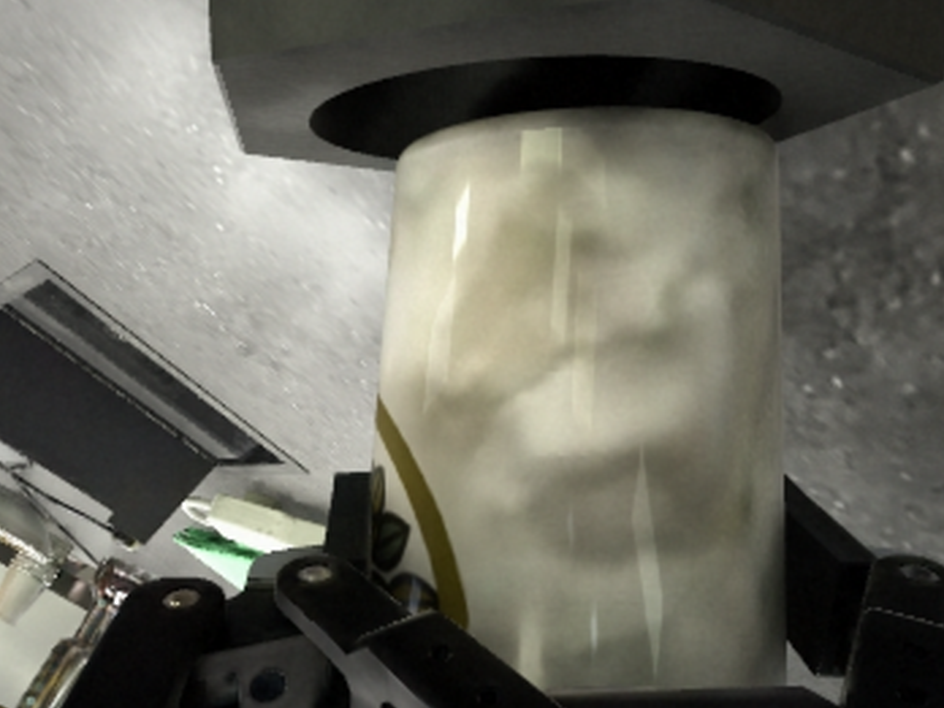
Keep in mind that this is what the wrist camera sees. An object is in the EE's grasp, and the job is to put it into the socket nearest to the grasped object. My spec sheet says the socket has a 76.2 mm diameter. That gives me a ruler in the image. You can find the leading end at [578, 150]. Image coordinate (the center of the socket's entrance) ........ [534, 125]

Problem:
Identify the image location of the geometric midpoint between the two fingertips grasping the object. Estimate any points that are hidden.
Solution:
[547, 497]
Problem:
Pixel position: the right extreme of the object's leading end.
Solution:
[768, 144]
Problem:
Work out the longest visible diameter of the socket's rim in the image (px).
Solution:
474
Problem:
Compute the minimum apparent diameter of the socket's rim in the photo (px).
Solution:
108
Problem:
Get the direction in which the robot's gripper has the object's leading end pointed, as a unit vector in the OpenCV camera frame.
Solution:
[0.01, -0.99, -0.13]
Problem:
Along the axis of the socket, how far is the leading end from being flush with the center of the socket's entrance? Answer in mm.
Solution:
3 mm
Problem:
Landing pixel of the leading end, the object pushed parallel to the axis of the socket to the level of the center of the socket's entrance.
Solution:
[578, 135]
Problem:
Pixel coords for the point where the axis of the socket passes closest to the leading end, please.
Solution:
[534, 141]
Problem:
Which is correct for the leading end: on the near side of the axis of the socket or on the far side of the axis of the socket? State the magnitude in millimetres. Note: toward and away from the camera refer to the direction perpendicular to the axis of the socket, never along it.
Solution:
10 mm to the far side
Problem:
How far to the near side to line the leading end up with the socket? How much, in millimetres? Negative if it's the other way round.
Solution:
10
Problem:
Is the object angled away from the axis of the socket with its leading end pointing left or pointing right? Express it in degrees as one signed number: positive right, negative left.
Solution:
0.7
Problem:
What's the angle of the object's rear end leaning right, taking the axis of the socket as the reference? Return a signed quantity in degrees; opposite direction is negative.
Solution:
-0.7
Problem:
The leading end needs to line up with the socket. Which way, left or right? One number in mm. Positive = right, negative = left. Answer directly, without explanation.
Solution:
-8
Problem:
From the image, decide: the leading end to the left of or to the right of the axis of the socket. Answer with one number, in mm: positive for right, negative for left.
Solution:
8
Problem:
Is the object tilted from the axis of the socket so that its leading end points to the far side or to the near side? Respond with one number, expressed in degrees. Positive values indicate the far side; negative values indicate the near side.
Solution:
1.2
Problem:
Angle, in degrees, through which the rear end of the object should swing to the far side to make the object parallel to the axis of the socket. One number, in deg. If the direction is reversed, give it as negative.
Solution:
1.2
